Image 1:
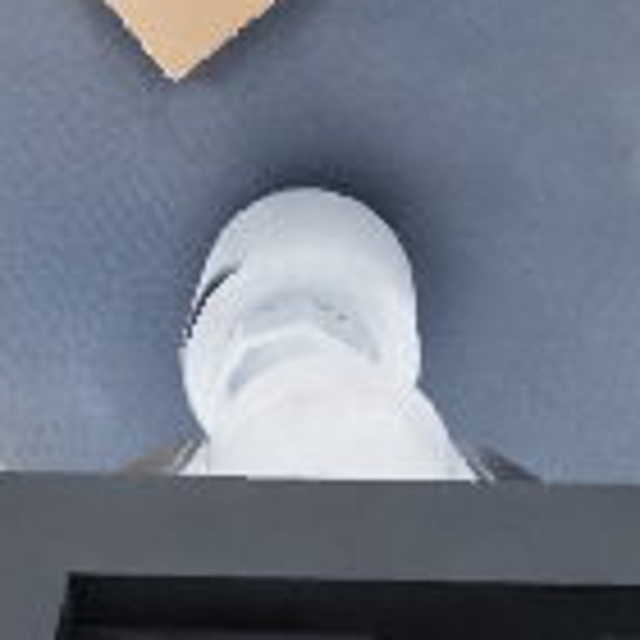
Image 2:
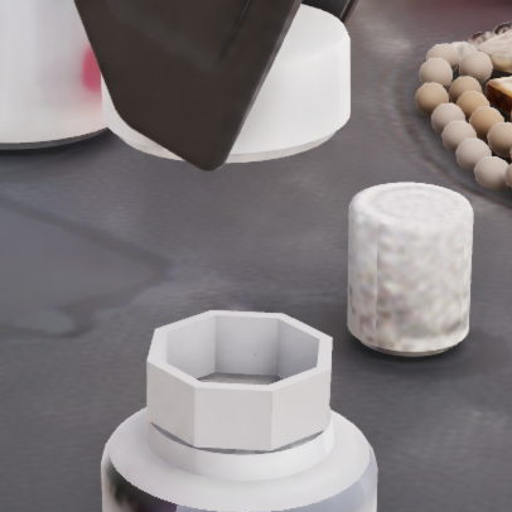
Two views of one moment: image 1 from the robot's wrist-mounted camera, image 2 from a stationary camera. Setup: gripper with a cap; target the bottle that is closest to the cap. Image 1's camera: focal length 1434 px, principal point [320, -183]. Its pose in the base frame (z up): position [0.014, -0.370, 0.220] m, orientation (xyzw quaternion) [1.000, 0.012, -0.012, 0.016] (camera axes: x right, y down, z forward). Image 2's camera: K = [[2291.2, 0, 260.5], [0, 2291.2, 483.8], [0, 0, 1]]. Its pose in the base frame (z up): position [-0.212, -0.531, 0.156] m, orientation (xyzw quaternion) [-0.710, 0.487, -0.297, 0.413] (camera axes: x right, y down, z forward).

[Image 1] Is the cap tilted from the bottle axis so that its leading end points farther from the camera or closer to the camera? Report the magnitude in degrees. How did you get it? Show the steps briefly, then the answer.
If it were straight, the cap would be seen about 27° from end-on
It's seen about 24° from end-on
Its rear end leans 27 - 24 = 3° closer to the camera, so its leading end points farther from the camera
Answer: 3° farther
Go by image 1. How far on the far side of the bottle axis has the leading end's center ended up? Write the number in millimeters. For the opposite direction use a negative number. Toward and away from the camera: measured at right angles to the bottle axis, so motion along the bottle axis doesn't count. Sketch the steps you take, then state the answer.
Image 1: leading end at [330, 475], bottle at [294, 408]
Image 2: leading end at [227, 126], bottle at [241, 348]
Let g be the gap along the axis, d the offset away from image 1's camera, and s the offset to the right in image 1
s ≈ 4.6 mm
In image 1 it looks 6.2 mm out along the axis: 0.41 g + 0.91 d - 0.03 s = 6.2
In image 2 it looks 24.5 mm out along the axis: 0.9 g - 0.17 d + 0.4 s = 24.5
Solving: g = 24.4 mm, d = -4.0 mm
Answer: -4.0
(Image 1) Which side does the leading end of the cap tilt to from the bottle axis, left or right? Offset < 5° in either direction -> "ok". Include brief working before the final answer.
Leading end at [330, 475]
10 mm back along its center line: [329, 520]
If it were straight, that would be at [328, 524]
The difference has a component of 0.2 px right
At about 9.98 px/mm, that's 0.2 / 9.98 = 0.0 mm
Its rear end leans asin(0.0 / 10) = 0° that way
Answer: ok
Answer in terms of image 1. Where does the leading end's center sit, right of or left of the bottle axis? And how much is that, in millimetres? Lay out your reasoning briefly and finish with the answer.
Leading end at [330, 475], bottle at [294, 408]
Gap along the axis ≈ 24.4 mm
Pushed straight on, it lands at [333, 379]
Its miss has a component of 37.2 px right
Scale that way ≈ 8.04 px/mm
Offset = 37.2 / 8.04 = 4.6 mm
Answer: 4.6 mm right
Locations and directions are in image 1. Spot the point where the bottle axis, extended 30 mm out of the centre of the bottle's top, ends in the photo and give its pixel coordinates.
[282, 537]
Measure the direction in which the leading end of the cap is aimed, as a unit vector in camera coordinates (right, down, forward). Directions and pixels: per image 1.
[0.02, 0.01, 1.00]
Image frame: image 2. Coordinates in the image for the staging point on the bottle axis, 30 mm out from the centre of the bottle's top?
[245, 95]
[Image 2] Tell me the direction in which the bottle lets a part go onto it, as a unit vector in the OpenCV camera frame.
[-0.02, 0.88, 0.48]
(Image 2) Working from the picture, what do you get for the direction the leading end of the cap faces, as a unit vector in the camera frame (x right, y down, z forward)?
[0.02, 0.88, 0.47]
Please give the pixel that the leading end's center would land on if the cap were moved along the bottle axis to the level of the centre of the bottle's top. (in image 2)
[224, 326]
